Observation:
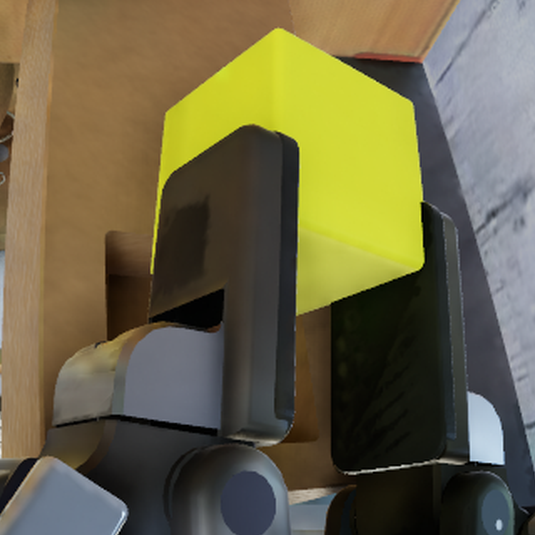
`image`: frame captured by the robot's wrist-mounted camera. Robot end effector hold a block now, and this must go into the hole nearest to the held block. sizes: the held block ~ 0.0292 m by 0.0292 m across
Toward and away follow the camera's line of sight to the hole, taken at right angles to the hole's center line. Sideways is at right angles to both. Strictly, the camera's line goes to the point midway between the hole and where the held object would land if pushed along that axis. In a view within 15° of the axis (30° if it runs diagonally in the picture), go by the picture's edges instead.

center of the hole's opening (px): (212, 338)
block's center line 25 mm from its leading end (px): (336, 159)
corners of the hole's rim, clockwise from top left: (104, 229), (292, 250), (320, 441), (112, 445)
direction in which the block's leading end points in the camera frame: [-0.64, 0.38, 0.67]
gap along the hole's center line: 6.6 mm
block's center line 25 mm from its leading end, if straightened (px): (304, 135)
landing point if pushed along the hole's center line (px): (214, 233)
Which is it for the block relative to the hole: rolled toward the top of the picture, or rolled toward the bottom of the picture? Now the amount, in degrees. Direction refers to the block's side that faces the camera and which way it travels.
up, 5°
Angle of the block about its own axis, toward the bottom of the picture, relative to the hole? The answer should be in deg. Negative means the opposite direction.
-5
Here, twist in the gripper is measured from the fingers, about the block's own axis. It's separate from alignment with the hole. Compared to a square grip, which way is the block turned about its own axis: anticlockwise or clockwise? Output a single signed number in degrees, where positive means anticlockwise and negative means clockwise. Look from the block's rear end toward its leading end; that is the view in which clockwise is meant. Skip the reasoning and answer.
+1
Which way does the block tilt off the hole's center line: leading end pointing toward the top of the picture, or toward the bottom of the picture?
up
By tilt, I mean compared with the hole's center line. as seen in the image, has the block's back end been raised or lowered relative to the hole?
it's been lowered.
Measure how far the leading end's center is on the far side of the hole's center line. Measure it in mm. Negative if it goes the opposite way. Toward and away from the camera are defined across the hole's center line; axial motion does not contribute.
+14.7
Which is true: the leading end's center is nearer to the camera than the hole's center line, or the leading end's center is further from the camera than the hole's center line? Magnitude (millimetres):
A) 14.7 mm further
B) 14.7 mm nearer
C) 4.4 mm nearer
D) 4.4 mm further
A
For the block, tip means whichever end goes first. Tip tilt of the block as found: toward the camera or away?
As found, the tip is tilted 5° toward the camera.
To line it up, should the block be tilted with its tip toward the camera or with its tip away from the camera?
Tilt it 5° with its tip away from the camera.
